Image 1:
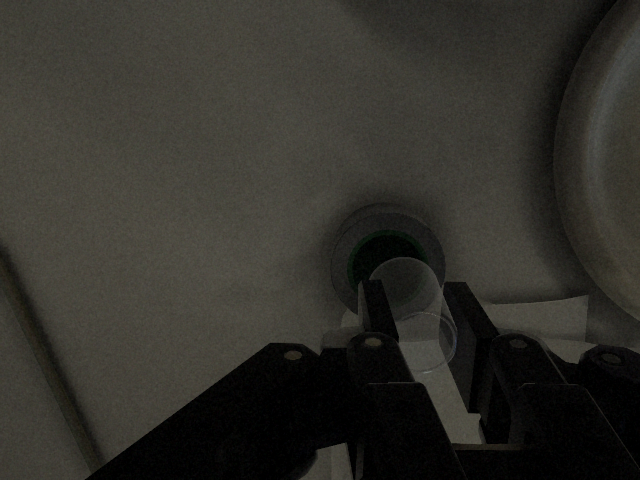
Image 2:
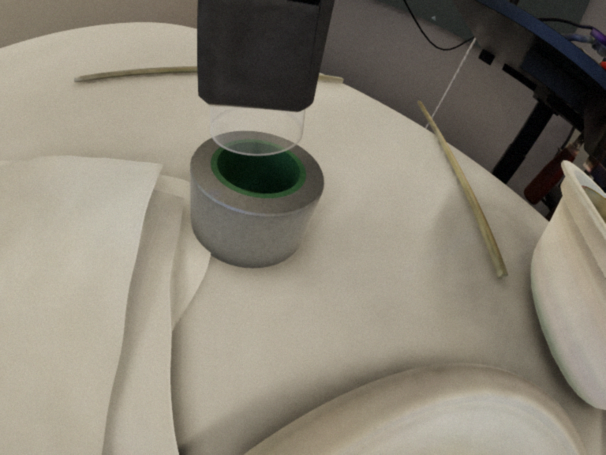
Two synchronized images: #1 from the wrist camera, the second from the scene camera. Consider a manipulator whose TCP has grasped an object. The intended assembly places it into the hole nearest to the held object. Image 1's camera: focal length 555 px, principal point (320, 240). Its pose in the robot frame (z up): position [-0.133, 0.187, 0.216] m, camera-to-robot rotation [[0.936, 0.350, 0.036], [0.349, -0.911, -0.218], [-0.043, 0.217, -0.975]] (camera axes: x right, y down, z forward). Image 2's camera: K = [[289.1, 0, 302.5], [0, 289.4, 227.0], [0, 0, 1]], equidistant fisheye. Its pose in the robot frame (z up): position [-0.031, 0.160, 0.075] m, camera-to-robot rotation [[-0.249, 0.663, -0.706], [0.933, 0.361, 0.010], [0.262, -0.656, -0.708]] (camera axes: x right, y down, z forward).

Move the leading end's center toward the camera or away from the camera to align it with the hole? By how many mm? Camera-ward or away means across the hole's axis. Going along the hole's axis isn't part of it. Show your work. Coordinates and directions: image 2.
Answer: Image 2: leading end at (256, 127), hole at (259, 165)
Image 1: leading end at (402, 290), hole at (387, 269)
Let g be the gap along the axis, d the offset away from image 2's camera, and s the offset to the right in image 2
s ≈ -2.8 mm
In image 2 it looks 9.4 mm out along the axis: 0.81 g + 0.58 d + 0.01 s = 9.4
In image 1 it looks 2.7 mm across the axis (right is positive): -0.93 d + 0.36 s = 2.7
Solving: g = 14.5 mm, d = -4.0 mm
So: away, 4.0 mm

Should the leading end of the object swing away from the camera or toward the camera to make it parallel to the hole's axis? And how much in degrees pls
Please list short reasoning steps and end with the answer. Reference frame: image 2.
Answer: Leading end at (256, 127)
10 mm back along its center line: (258, 93)
If it were straight, that would be at (264, 93)
The difference has a component of 1.0 px toward the camera
At about 1.52 px/mm, that's 1.0 / 1.52 = 0.7 mm
Its rear end leans asin(0.7 / 10) = 4° that way, so its leading end points away from the camera
So: toward, 4 degrees

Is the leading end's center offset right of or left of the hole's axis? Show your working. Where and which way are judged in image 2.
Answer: Leading end at (256, 127), hole at (259, 165)
Gap along the axis ≈ 14.4 mm
Pushed straight in, it lands at (248, 171)
Its miss has a component of 9.5 px left
Scale that way ≈ 3.39 px/mm
Offset = 9.5 / 3.39 = 2.8 mm
So: left

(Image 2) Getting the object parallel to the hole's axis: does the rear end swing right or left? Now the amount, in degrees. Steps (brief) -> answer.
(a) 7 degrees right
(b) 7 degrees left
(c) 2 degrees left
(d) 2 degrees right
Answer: Leading end at (256, 127)
10 mm back along its center line: (258, 93)
If it were straight, that would be at (264, 93)
The difference has a component of 5.0 px left
At about 4.15 px/mm, that's 5.0 / 4.15 = 1.2 mm
Its rear end leans asin(1.2 / 10) = 7° that way, so its leading end points right
So: a
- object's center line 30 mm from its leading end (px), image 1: (418, 335)
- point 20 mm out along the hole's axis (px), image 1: (392, 286)
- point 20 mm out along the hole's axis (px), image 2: (272, 104)
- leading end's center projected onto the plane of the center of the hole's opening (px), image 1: (398, 278)
